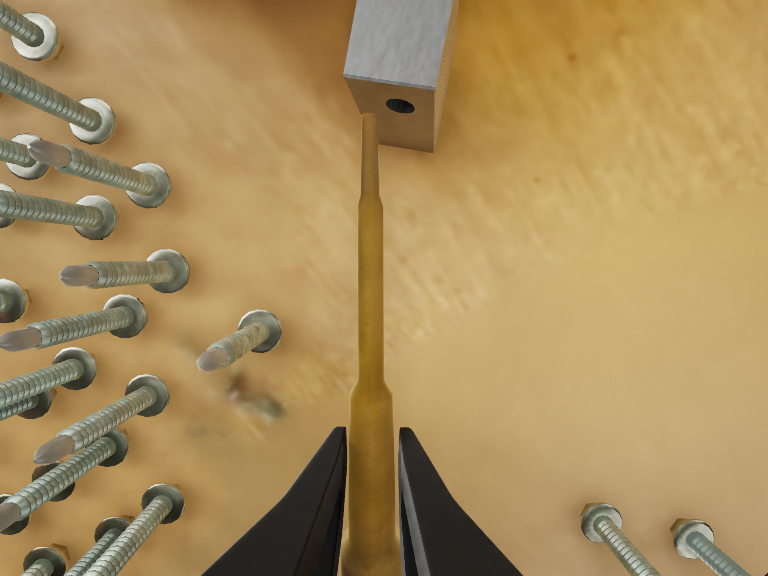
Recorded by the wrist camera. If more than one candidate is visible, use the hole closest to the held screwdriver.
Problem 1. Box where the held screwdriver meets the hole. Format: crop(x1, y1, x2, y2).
crop(240, 0, 510, 270)
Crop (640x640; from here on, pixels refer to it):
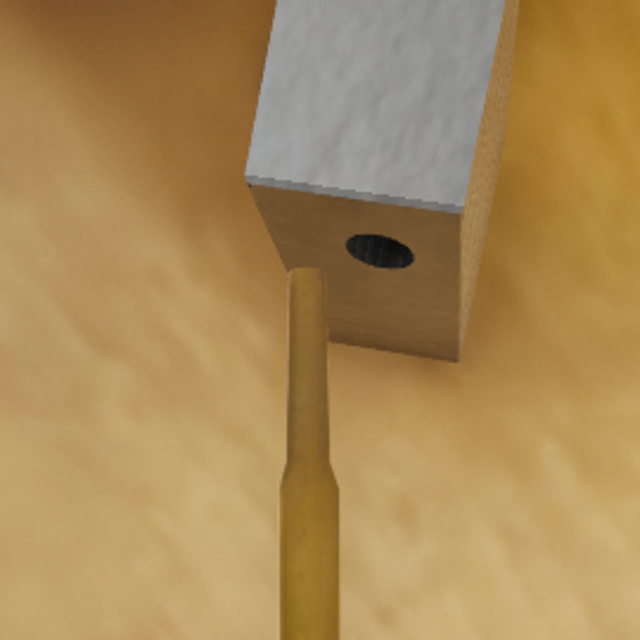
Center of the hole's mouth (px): (379, 252)
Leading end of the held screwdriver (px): (307, 273)
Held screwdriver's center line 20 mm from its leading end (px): (308, 494)
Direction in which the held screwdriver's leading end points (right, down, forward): [0.00, -0.98, -0.18]
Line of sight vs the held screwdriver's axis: 75 degrees
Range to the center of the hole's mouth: 9.7 cm
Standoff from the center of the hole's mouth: 5.5 mm
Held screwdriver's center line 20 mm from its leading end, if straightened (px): (265, 488)
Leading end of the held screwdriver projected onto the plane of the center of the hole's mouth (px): (318, 212)
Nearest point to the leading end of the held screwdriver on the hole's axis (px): (368, 308)

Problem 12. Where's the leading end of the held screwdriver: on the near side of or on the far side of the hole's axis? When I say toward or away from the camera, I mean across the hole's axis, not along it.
Near side

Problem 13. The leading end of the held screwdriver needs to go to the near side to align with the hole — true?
No

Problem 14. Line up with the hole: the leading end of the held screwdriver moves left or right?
Right

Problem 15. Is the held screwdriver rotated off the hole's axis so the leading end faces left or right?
Left

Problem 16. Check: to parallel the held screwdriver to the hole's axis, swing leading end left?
No

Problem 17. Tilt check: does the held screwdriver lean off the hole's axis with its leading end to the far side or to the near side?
Near side

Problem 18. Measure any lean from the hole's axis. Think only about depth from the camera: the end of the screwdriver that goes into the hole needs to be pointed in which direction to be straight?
Away from the camera
